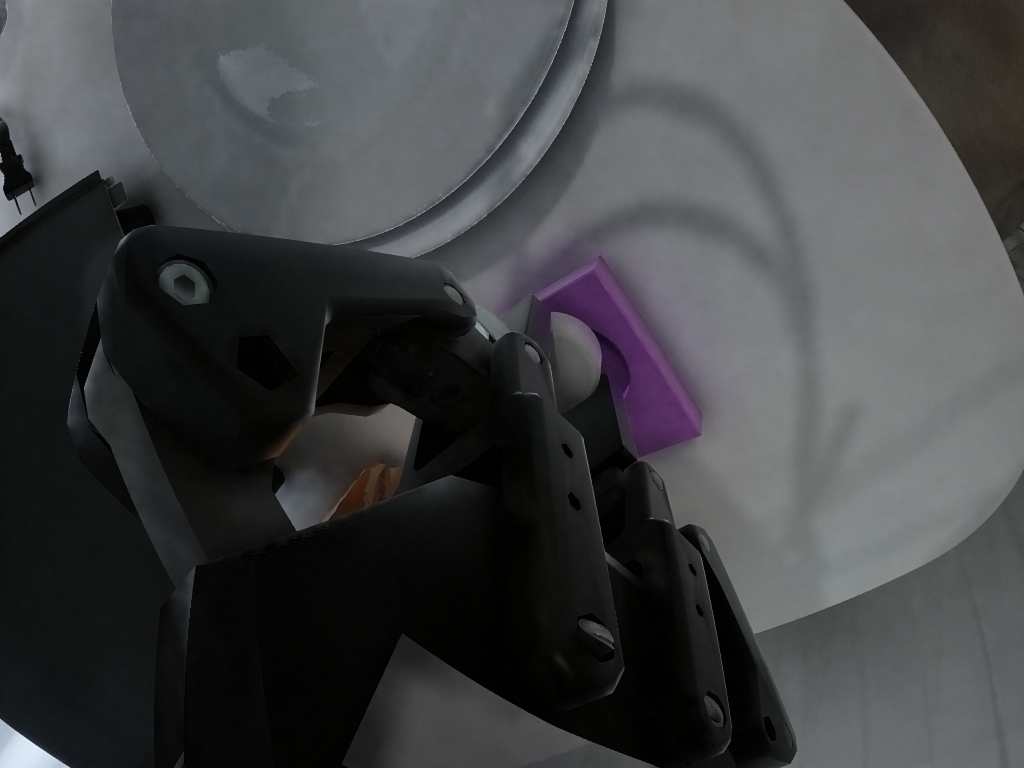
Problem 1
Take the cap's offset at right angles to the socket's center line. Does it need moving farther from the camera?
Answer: Yes.
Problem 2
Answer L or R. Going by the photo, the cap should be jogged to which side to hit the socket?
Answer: R
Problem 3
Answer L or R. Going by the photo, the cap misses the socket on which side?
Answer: L
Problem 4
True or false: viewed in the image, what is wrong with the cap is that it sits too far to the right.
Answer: False
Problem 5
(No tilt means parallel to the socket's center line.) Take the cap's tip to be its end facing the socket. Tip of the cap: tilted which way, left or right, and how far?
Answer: 11° to the left
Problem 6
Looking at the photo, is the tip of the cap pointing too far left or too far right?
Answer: It's pointing too far left.
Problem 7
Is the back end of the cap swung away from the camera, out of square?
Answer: No
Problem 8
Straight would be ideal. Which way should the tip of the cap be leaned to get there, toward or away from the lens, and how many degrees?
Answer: Toward the lens, 5°
